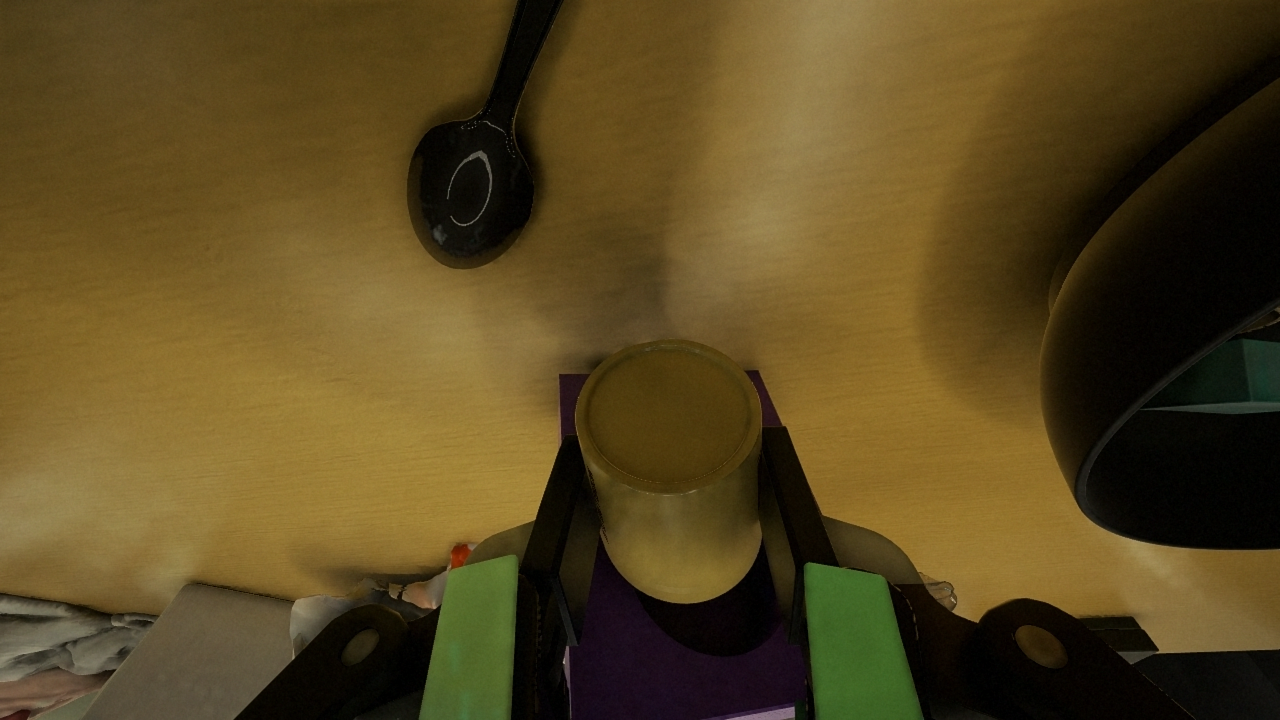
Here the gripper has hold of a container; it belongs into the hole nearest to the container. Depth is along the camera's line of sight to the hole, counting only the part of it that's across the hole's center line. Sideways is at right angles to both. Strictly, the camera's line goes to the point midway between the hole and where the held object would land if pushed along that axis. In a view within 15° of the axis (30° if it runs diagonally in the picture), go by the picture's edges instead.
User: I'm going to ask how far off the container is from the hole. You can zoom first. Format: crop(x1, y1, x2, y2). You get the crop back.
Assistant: crop(470, 240, 950, 720)
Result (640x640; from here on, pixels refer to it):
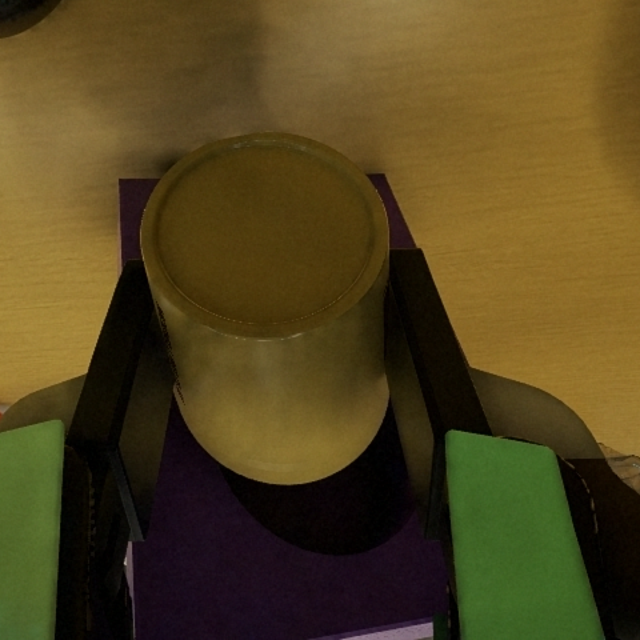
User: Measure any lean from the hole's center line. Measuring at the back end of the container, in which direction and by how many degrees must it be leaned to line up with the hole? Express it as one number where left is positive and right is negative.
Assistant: -12°
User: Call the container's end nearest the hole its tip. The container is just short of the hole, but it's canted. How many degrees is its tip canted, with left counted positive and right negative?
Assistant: -12°
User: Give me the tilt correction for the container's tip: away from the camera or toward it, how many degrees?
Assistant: Toward the camera, 9°
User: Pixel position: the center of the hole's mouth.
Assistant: (317, 421)
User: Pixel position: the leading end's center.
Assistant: (278, 363)
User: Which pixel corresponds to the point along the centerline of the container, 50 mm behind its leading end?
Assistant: (261, 220)
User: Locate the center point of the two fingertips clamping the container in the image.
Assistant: (272, 288)
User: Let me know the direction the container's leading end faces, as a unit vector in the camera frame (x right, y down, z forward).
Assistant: [0.12, 0.68, 0.73]
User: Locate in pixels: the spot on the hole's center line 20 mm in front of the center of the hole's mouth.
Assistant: (342, 382)
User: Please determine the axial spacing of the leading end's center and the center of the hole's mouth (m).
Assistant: 0.0121 m
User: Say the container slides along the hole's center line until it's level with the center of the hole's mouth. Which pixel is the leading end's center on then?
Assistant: (268, 387)
